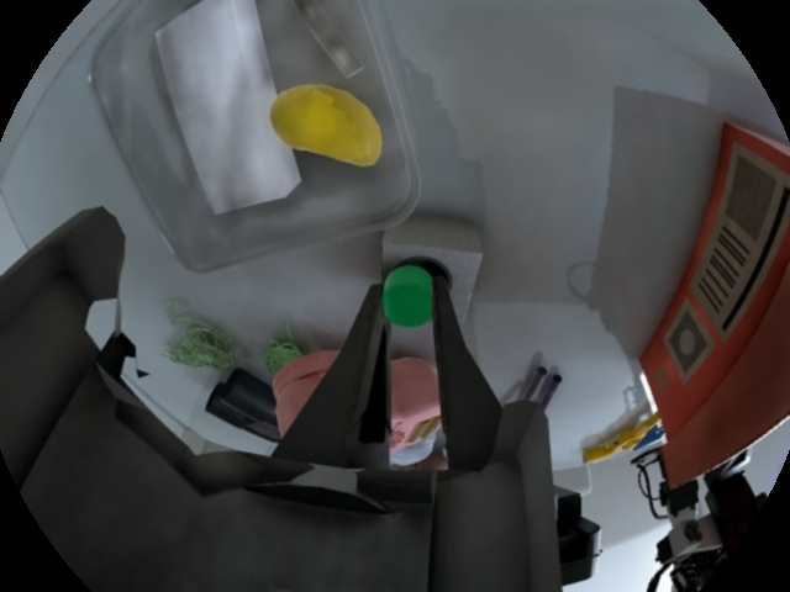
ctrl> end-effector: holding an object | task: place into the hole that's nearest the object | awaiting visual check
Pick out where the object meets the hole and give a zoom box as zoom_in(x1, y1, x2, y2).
zoom_in(360, 230, 490, 360)
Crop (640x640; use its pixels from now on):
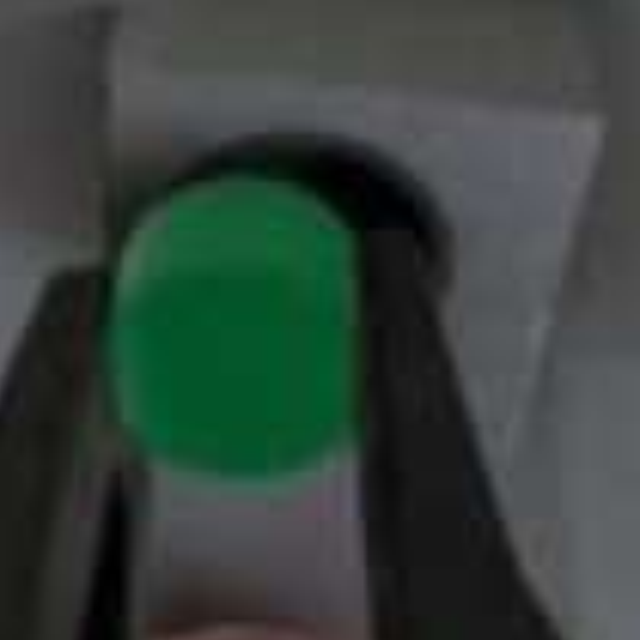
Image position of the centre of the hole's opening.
(299, 262)
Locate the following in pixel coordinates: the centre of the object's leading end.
(243, 288)
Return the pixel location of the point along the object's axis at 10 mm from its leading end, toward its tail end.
(238, 361)
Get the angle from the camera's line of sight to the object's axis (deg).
35°
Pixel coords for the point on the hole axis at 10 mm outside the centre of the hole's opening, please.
(296, 343)
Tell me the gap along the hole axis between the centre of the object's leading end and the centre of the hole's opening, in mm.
3.7 mm
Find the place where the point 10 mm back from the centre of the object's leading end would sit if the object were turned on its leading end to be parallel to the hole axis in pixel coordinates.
(236, 373)
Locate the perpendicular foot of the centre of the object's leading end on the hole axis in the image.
(298, 291)
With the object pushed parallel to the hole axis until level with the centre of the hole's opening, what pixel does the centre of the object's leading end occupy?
(246, 260)
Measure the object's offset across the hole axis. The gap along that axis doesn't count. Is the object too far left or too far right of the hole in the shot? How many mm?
Left, 4.5 mm
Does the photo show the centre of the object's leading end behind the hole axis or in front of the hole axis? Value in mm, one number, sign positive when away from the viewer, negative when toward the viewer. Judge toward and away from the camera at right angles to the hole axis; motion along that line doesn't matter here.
+0.1
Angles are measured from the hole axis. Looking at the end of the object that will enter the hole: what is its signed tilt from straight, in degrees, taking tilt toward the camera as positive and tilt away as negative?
-7°
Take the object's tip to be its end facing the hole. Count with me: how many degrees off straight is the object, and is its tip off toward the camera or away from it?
7 degrees, away from the camera.
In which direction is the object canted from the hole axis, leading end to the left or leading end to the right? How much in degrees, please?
0°
